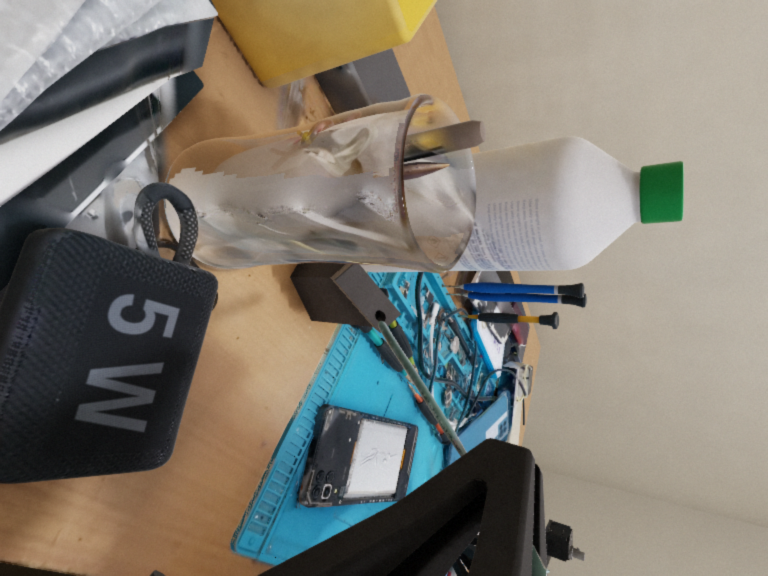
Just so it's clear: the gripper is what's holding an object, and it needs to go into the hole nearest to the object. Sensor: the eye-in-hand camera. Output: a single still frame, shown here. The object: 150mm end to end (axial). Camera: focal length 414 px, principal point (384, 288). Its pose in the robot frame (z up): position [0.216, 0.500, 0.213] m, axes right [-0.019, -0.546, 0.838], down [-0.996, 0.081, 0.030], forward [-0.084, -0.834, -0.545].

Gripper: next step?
Swing the object's rear end 14° toward the top of the picture, pivoting on its leading end. Shift the object 6 mm to the right. Then guide it straight in.
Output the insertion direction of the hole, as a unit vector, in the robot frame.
[0.00, -0.69, -0.73]
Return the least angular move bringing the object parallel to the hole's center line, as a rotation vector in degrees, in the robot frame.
[-1, 10, -10]
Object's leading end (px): (381, 324)
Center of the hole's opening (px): (380, 316)
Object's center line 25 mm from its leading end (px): (393, 344)
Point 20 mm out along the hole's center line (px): (388, 321)
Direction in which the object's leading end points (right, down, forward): [-0.25, -0.32, 0.91]
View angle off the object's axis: 28°
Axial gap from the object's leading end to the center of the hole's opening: 29 mm
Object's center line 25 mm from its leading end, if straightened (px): (392, 332)
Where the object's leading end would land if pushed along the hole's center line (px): (370, 316)
